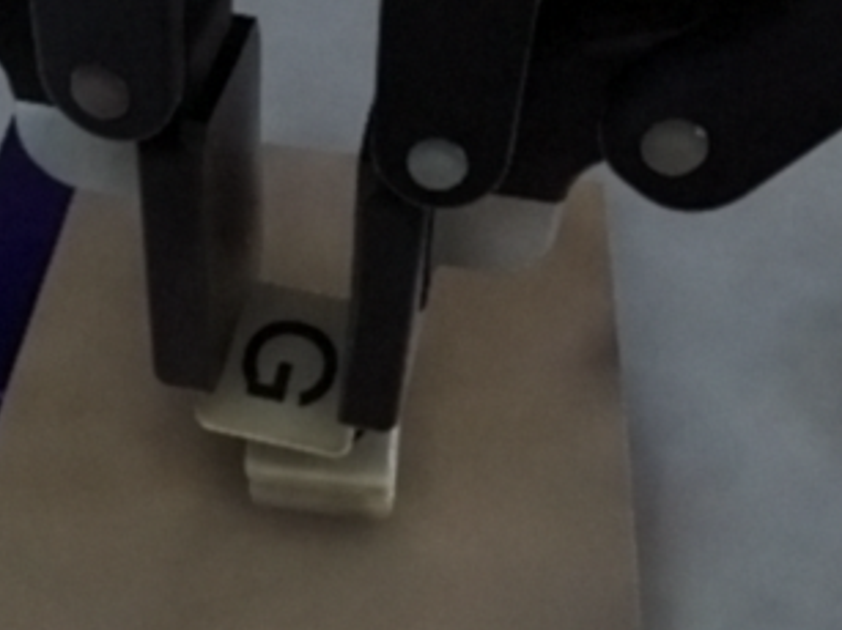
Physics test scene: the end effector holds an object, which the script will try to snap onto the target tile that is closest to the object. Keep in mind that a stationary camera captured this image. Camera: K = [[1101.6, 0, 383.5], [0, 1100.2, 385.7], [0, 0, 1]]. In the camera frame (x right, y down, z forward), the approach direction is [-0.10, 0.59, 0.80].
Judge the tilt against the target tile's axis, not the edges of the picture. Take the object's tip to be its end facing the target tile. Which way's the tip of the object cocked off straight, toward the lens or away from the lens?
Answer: Away
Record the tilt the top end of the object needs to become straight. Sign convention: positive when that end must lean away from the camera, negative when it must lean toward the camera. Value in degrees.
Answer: 24°
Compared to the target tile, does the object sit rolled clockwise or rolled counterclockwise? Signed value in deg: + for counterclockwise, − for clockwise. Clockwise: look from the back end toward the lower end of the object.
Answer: -7
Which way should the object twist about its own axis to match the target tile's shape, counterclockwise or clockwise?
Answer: Counterclockwise
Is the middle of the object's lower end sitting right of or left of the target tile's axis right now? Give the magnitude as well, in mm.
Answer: 5 mm left
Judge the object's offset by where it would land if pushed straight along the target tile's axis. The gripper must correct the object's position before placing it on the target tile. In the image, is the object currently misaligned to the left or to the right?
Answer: To the left
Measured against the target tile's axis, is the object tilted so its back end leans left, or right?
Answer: Left
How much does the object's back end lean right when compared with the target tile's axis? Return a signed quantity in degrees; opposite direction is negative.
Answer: -5
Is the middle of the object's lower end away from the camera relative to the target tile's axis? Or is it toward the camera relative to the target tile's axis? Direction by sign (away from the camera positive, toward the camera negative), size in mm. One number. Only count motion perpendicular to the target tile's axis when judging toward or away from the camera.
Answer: -1
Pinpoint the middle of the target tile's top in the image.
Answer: (326, 409)
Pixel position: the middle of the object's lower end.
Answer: (290, 370)
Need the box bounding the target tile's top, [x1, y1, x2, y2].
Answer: [242, 344, 402, 478]
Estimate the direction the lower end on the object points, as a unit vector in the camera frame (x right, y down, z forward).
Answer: [0.01, 0.21, 0.98]
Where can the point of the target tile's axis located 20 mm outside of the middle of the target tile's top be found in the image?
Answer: (335, 312)
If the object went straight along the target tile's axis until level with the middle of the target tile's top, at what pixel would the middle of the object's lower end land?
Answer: (288, 414)
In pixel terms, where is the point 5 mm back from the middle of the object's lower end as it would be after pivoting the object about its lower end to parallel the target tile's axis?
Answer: (291, 345)
